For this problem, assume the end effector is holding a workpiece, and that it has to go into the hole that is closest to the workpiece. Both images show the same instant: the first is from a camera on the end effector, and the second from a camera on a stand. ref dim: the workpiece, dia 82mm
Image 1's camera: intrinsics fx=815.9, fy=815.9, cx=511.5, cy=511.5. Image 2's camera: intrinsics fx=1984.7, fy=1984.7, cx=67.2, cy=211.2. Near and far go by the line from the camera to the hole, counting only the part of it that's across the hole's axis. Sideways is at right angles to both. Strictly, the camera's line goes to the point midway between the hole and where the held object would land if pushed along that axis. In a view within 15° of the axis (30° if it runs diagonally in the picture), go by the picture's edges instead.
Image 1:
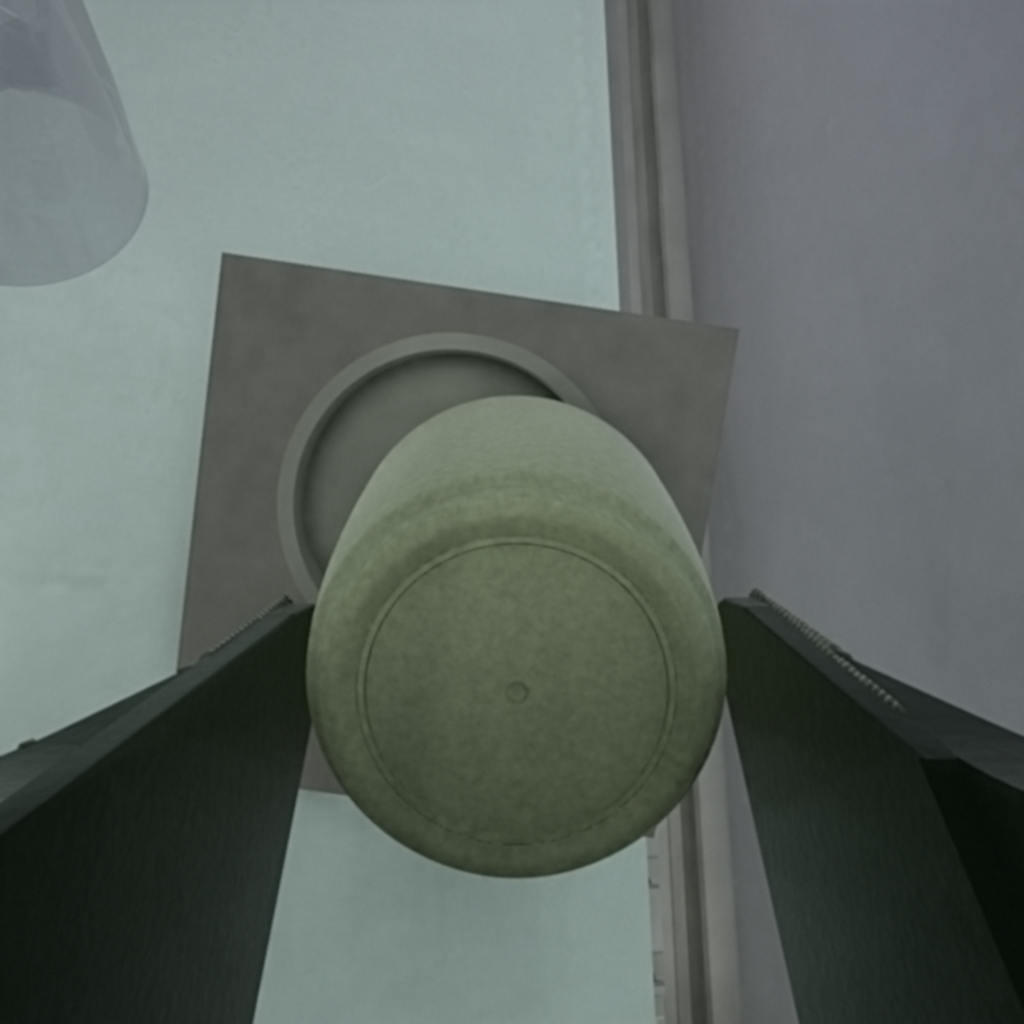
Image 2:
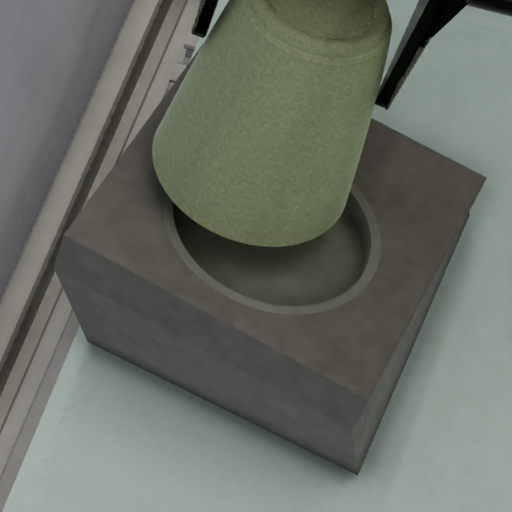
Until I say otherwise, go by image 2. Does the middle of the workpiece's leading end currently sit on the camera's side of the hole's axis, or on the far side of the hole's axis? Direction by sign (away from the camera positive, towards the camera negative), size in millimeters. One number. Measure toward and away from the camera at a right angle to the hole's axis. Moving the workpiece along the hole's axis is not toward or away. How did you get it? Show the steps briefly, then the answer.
Leading end at (250, 169), hole at (272, 223)
Gap along the axis ≈ 11.9 mm
Pushed straight in, it lands at (242, 187)
Its miss has a component of 21.2 px away from the camera
Scale that way ≈ 1.8 px/mm
Offset = 21.2 / 1.8 = 11.8 mm
=> 11.8
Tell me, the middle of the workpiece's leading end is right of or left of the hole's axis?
left
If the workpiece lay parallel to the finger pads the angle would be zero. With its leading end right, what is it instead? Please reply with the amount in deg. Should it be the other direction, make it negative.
0
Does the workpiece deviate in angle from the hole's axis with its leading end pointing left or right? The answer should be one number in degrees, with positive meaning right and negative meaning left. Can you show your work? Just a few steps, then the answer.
Leading end at (250, 169)
50 mm back along its center line: (285, 83)
If it were straight, that would be at (284, 85)
The difference has a component of 0.4 px right
At about 2.6 px/mm, that's 0.4 / 2.6 = 0.2 mm
Its rear end leans asin(0.2 / 50) = 0° that way
=> 0
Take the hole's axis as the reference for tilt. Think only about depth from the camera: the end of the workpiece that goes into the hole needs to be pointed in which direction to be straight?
Away from the camera
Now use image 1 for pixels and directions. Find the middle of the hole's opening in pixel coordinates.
(451, 509)
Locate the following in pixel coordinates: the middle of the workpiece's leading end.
(514, 562)
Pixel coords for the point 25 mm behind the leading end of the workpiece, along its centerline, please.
(515, 582)
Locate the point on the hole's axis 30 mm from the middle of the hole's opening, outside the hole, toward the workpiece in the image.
(441, 521)
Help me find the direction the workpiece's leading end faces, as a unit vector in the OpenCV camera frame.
[0.00, -0.12, 0.99]
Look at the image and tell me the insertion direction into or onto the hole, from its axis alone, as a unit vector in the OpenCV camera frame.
[0.00, -0.09, 1.00]
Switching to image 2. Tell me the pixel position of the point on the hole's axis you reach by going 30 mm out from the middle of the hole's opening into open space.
(293, 175)
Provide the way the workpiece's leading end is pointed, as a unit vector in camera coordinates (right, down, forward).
[-0.20, 0.64, 0.74]
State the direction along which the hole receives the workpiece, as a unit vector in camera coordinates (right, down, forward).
[-0.19, 0.62, 0.76]
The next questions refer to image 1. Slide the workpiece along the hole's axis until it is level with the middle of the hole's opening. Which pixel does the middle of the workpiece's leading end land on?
(514, 555)
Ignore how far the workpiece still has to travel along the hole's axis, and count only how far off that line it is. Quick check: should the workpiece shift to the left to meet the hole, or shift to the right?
It should shift to the left.
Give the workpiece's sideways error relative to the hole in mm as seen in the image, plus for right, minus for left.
+16.6 mm
